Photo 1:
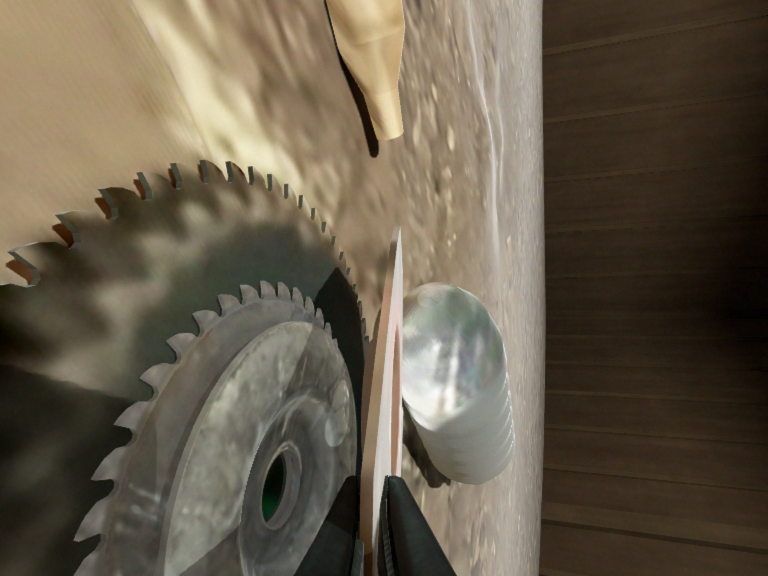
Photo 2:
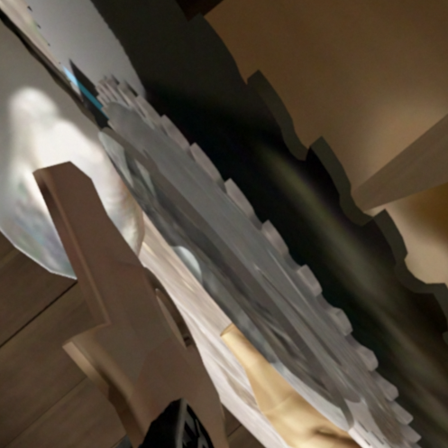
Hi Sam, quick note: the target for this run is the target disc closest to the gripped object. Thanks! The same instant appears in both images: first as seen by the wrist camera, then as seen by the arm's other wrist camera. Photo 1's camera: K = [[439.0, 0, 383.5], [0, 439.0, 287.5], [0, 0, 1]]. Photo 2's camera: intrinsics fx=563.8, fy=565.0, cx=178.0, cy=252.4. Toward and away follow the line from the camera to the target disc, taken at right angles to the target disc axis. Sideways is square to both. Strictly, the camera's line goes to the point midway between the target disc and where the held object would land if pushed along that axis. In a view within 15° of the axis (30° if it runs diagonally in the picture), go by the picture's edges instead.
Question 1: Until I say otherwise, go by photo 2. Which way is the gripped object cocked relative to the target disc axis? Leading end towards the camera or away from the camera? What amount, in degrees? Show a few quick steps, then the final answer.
If it were straight, the gripped object would be seen about 91° from end-on
It's seen about 100° from end-on
Its rear end leans 100 - 91 = 9° away from the camera, so its leading end points towards the camera
=> 9° towards
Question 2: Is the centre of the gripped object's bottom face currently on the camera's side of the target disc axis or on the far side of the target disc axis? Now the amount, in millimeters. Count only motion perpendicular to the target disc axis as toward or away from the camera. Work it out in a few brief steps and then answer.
Photo 2: leading end at [174, 320], target disc at [220, 300]
Photo 1: leading end at [369, 402], target disc at [297, 481]
Let g be the gap along the axis, d the offset away from photo 2's camera, and s the offset downward in photo 2
s ≈ -4.1 mm
In photo 2 it looks 14.6 mm out along the axis: 1.0 g + 0.06 d = 14.6
In photo 1 it looks -24.9 mm across the axis (down is positive): -0.94 d - 0.33 s = -24.9
Solving: g = 12.9 mm, d = 27.9 mm
=> 27.9 mm to the far side
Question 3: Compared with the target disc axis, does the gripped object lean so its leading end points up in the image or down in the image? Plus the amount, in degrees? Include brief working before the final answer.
Leading end at [174, 320]
10 mm back along its center line: [146, 336]
If it were straight, that would be at [149, 342]
The difference has a component of 6.4 px up in the image
At about 3.29 px/mm, that's 6.4 / 3.29 = 1.9 mm
Its rear end leans asin(1.9 / 10) = 11° that way, so its leading end points down in the image
=> 11° down
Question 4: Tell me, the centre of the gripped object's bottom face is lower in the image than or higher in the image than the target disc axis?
higher
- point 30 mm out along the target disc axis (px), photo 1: [403, 495]
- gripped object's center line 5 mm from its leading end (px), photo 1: [385, 402]
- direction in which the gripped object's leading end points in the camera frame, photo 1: [-1.00, -0.01, 0.08]
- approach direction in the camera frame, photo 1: [-0.95, 0.02, 0.32]
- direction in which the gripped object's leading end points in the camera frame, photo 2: [0.86, -0.50, -0.10]
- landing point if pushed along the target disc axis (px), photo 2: [206, 293]
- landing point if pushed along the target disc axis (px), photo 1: [331, 399]
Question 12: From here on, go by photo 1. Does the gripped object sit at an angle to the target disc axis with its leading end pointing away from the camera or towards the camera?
towards
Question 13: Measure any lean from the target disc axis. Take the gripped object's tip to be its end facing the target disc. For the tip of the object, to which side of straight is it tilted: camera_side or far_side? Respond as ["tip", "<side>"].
["tip", "camera_side"]
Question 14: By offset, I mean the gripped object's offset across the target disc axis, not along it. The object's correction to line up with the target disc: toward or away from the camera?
Toward
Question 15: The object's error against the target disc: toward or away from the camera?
Away
